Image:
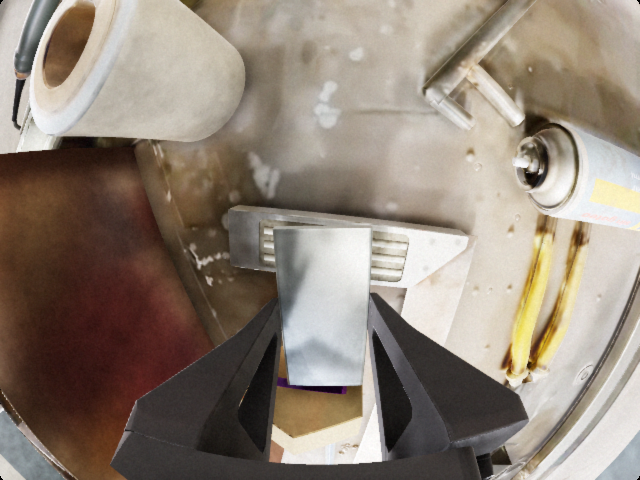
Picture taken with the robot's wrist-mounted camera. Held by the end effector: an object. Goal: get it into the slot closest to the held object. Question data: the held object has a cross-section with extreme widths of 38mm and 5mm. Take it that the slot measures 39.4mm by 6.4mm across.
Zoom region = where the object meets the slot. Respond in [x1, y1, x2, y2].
[180, 170, 460, 450]
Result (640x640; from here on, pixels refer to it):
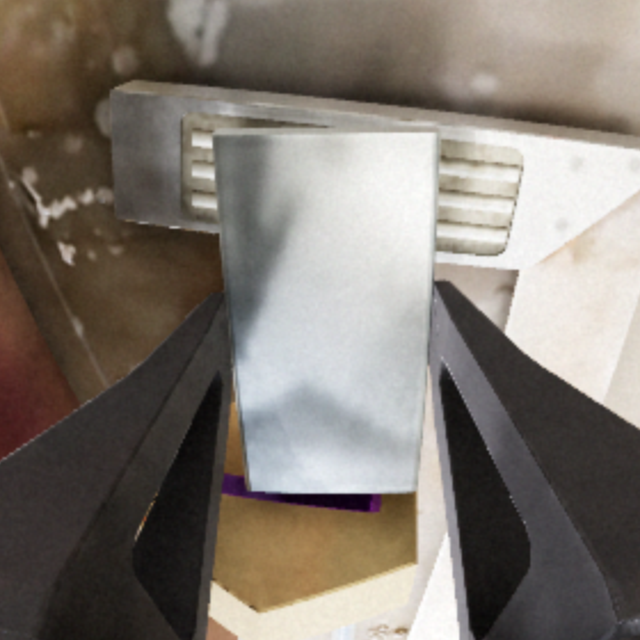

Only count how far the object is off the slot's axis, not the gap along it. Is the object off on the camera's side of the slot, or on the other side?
the camera's side

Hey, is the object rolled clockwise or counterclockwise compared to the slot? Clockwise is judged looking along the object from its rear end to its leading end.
counterclockwise

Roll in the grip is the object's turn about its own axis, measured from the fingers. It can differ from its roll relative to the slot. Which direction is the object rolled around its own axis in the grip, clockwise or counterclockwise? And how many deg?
clockwise, 1.3°

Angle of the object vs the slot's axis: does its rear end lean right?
no

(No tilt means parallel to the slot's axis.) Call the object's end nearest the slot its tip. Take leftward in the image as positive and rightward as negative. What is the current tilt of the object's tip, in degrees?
-4.0°

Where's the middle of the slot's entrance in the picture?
(287, 493)

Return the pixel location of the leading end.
(331, 485)

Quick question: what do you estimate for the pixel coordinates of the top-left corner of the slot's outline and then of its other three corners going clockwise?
(208, 471), (373, 492), (371, 511), (201, 489)

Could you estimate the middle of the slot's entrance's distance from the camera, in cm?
15.1 cm

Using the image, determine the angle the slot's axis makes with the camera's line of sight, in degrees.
44.0°

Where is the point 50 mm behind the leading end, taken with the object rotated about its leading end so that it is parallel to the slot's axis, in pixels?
(347, 290)

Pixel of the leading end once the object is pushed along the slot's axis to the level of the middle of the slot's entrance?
(330, 503)
